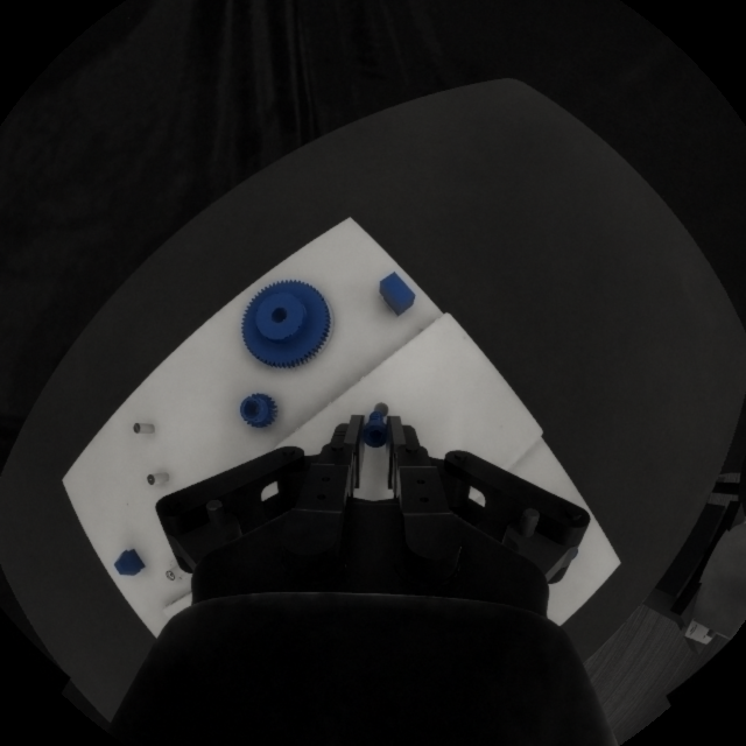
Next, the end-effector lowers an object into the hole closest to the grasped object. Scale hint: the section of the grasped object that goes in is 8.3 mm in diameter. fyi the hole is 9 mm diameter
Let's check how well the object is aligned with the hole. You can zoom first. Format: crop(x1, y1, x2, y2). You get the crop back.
crop(290, 360, 410, 480)
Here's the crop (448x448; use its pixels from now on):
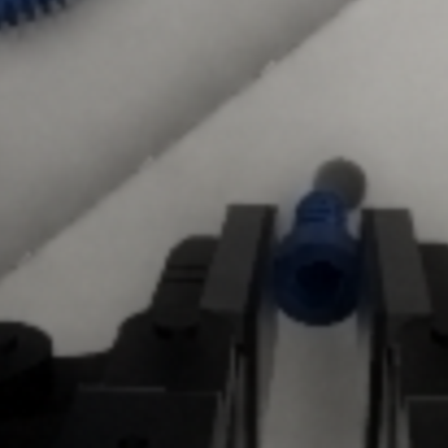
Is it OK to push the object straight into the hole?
No. Swing the object's top 22.3° toward the top of the picture, pivoting on its leading end. Move the object 3.1 mm to the right and 4.6 mm toward the top of the picture. Then guide it straight in.
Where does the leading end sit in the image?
(320, 213)
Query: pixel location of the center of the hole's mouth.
(339, 186)
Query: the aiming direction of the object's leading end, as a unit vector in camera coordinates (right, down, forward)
[0.03, -0.21, 0.98]
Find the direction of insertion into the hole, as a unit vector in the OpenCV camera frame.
[0.00, 0.18, 0.98]
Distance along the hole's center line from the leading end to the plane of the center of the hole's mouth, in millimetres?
Can't tell exactly when looking along the axis: about 0 to 9 mm. A side view would help.
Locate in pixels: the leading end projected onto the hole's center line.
(339, 184)
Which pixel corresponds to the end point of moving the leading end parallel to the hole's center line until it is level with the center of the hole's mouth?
(320, 214)
